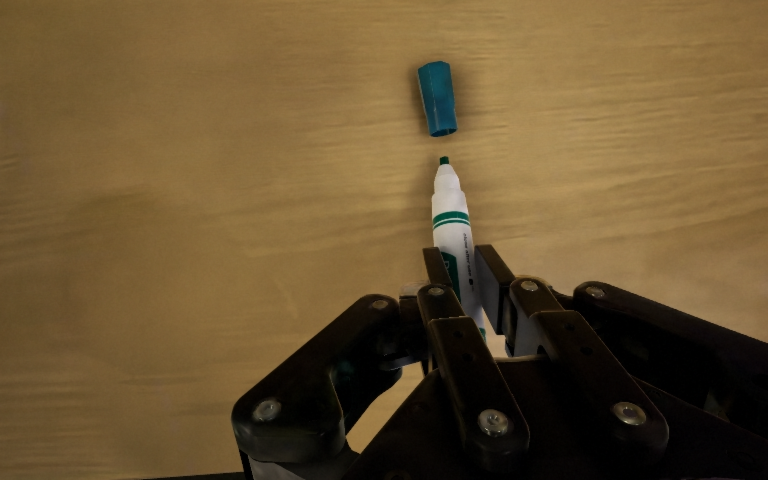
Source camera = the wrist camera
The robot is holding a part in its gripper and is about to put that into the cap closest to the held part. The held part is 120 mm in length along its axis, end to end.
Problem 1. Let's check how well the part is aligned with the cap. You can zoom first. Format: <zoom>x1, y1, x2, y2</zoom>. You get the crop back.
<zoom>410, 100, 510, 200</zoom>
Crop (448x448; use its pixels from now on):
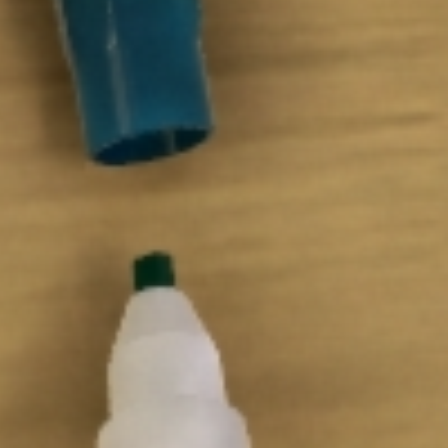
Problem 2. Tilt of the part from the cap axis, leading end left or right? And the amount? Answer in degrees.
2.8 degrees right
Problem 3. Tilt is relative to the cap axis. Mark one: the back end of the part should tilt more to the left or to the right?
right
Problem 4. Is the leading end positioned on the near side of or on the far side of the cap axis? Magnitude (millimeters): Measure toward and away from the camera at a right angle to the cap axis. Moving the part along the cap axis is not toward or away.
0.1 mm to the far side
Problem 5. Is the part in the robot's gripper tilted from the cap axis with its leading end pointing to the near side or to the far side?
Far side
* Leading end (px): (154, 251)
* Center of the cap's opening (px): (151, 146)
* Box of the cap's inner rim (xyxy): [94, 127, 208, 164]
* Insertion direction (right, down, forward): [-0.17, -0.99, 0.00]
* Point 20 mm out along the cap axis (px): (181, 320)
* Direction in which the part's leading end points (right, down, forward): [-0.02, -0.91, 0.42]
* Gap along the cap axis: 11.7 mm
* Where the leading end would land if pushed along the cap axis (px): (137, 149)
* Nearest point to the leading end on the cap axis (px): (168, 248)
